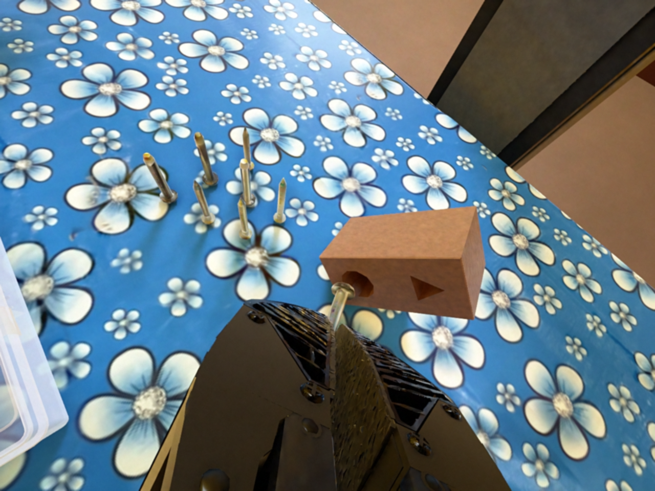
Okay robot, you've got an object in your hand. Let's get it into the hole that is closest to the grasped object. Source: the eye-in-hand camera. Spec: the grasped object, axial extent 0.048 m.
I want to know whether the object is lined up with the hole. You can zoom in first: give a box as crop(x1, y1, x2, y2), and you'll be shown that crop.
crop(310, 250, 410, 350)
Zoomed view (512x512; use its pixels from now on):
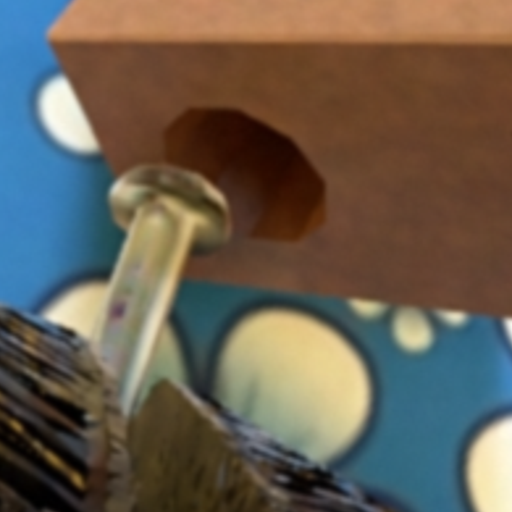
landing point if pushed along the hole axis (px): (182, 183)
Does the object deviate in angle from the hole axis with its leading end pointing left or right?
left
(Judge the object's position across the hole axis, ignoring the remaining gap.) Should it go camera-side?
Yes.
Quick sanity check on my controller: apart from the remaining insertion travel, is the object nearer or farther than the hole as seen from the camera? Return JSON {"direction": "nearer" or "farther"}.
{"direction": "farther"}
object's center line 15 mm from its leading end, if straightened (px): (101, 309)
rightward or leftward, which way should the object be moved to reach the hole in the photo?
rightward
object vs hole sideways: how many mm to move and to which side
4.3 mm, right
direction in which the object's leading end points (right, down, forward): [0.32, -0.70, 0.64]
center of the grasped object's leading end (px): (178, 190)
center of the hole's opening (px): (243, 176)
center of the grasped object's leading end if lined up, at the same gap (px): (239, 182)
